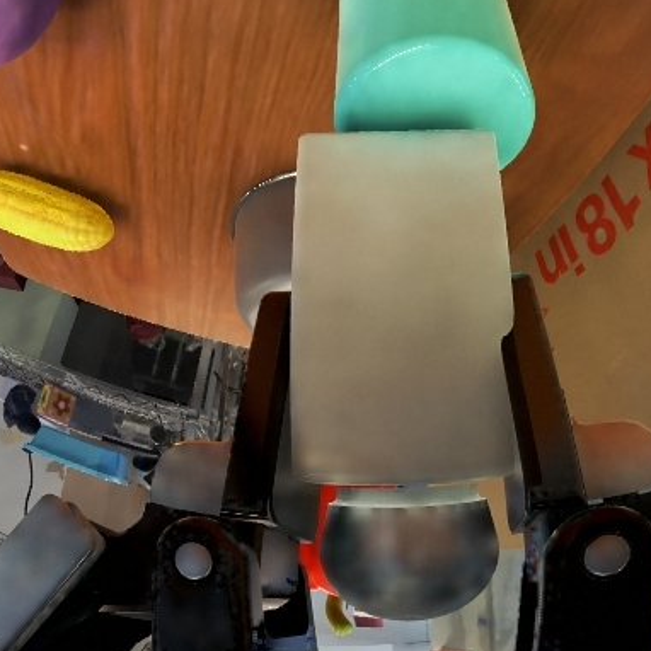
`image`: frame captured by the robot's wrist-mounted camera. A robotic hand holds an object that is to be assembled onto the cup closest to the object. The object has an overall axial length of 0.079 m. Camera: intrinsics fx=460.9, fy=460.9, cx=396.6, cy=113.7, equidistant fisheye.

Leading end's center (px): x=397, y=188
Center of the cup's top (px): x=436, y=130
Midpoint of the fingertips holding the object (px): x=400, y=314
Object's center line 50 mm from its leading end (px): x=405, y=444
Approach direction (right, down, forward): [-0.01, -0.64, 0.77]
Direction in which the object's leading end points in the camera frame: [-0.02, -0.69, 0.72]
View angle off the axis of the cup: 42°
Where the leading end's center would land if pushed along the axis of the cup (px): x=397, y=180

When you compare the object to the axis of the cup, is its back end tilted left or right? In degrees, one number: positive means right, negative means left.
1

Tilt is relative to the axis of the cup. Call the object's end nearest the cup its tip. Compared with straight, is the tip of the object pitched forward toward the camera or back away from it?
The tip is pitched forward toward the camera.

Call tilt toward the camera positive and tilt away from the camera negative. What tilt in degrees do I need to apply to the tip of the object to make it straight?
-4°

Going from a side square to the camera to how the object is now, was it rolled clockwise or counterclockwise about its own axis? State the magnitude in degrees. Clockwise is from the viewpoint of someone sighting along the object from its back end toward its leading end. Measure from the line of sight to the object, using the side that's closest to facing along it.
Clockwise, 1°

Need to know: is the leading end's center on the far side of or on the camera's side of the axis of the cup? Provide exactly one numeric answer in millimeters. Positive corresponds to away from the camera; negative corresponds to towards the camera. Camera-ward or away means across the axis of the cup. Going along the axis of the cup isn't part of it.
13.4

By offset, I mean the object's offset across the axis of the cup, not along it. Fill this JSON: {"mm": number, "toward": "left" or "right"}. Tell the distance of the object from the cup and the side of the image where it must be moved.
{"mm": 8.3, "toward": "right"}

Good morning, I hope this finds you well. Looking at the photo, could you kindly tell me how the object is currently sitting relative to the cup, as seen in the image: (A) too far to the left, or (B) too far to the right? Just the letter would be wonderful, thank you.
A

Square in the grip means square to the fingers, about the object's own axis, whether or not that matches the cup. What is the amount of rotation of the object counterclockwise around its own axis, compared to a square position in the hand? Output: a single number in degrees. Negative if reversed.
-6
